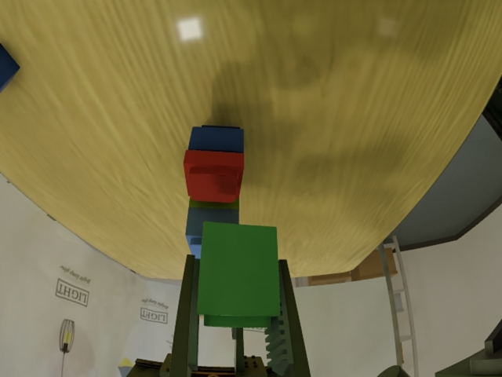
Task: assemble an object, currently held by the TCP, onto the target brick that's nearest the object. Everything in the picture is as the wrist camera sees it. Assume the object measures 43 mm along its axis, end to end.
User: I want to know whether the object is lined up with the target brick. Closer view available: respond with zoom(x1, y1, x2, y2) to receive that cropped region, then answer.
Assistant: zoom(120, 120, 350, 350)
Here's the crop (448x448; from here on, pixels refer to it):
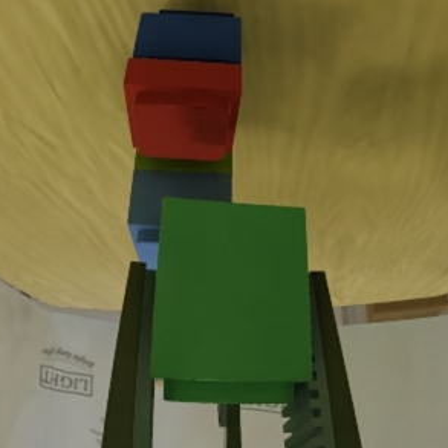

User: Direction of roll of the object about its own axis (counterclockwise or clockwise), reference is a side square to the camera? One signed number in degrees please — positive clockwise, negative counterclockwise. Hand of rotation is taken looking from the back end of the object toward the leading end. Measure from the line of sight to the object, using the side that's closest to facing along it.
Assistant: +6.4

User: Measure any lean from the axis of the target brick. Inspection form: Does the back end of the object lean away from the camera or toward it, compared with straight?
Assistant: The back end leans 1.8° away from the camera.

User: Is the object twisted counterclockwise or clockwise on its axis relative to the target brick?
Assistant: Clockwise

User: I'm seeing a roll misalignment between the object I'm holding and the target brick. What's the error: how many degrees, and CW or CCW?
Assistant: 2.8° CW

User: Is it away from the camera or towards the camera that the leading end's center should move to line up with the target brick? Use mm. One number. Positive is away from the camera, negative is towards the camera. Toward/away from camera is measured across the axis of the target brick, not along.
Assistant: +2.9

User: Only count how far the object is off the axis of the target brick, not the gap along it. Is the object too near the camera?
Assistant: Yes

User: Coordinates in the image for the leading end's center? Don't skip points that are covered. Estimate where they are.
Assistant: (226, 227)

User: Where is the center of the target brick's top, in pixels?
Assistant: (180, 135)

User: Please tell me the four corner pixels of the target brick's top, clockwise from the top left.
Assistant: (129, 103), (232, 109), (224, 162), (137, 157)

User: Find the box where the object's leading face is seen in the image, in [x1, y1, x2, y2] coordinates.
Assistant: [163, 196, 305, 250]

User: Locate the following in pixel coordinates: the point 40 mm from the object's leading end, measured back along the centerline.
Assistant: (223, 389)

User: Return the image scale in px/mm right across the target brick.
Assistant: 3.5

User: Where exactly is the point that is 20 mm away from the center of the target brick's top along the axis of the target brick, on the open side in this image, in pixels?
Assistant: (175, 198)

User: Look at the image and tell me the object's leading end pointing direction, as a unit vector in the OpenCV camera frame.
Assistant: [0.00, -0.84, 0.54]

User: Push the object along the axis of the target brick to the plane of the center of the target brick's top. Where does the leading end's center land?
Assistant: (228, 132)
